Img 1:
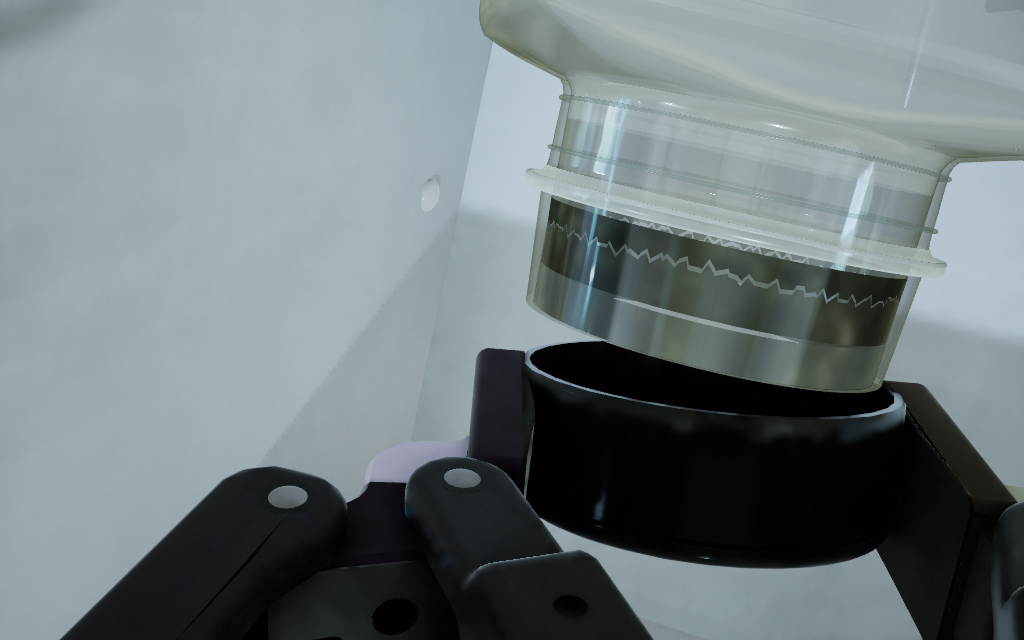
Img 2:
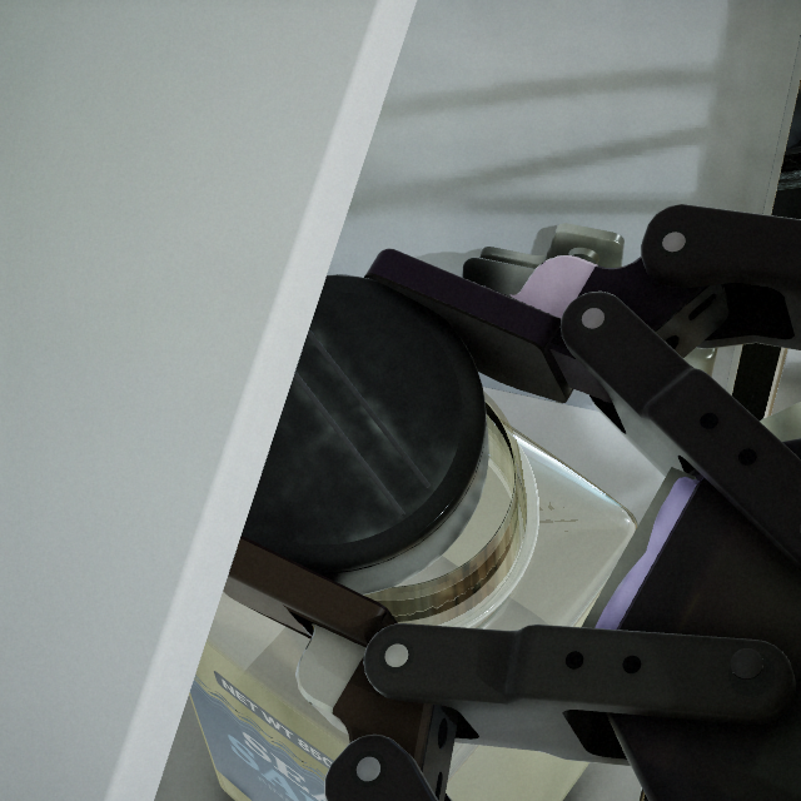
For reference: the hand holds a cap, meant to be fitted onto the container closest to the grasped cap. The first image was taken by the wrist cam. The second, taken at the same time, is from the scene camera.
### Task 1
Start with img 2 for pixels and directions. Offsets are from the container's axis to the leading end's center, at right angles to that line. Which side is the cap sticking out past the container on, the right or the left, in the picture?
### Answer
left
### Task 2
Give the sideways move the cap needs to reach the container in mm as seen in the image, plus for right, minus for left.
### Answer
+9.0 mm
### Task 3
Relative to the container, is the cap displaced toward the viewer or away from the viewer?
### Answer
Away from the viewer
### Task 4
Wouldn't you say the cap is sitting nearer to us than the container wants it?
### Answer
No
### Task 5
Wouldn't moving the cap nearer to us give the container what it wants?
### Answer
Yes
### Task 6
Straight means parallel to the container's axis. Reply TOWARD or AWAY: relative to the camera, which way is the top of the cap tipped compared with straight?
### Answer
TOWARD
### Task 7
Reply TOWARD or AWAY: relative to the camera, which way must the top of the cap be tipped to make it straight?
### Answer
AWAY
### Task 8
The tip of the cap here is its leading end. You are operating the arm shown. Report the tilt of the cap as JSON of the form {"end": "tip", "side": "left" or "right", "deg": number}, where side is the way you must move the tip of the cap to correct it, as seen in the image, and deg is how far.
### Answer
{"end": "tip", "side": "left", "deg": 3}
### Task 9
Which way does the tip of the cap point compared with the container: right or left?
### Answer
Right
